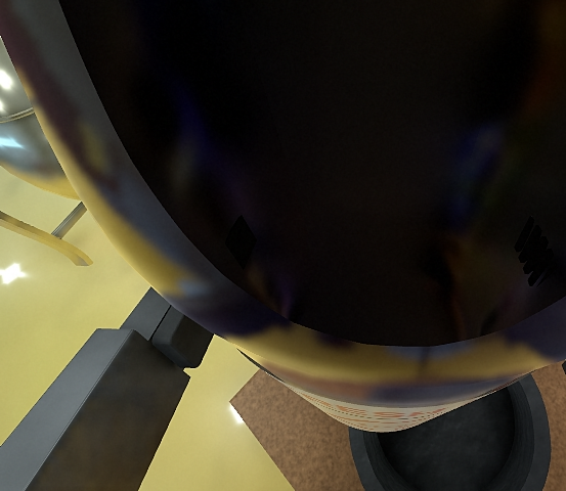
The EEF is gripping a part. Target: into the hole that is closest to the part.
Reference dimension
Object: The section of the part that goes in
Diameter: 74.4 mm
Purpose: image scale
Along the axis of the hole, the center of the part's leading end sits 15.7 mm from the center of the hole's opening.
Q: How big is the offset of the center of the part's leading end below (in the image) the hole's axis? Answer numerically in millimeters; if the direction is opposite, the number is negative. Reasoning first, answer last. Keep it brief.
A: Leading end at (382, 340), hole at (444, 417)
Gap along the axis ≈ 15.7 mm
Pushed straight in, it lands at (386, 343)
Its miss has a component of 74.0 px toward the top of the picture
Scale that way ≈ 2.22 px/mm
Offset = 74.0 / 2.22 = 33.3 mm
=> -33.3
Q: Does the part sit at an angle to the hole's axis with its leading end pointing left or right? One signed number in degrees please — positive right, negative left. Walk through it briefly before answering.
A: Leading end at (382, 340)
50 mm back along its center line: (386, 296)
If it were straight, that would be at (359, 324)
The difference has a component of 25.9 px right
At about 3.04 px/mm, that's 25.9 / 3.04 = 8.5 mm
Its back end leans asin(8.5 / 50) = 10° that way, so its leading end points left
=> -10
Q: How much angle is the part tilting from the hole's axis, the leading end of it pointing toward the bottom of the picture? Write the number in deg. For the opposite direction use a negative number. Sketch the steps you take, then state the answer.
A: Leading end at (382, 340)
50 mm back along its center line: (386, 296)
If it were straight, that would be at (359, 324)
The difference has a component of 28.6 px toward the top of the picture
At about 3.1 px/mm, that's 28.6 / 3.1 = 9.2 mm
Its back end leans asin(9.2 / 50) = 11° that way, so its leading end points toward the bottom of the picture
=> 11
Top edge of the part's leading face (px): (382, 278)
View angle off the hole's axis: 7°
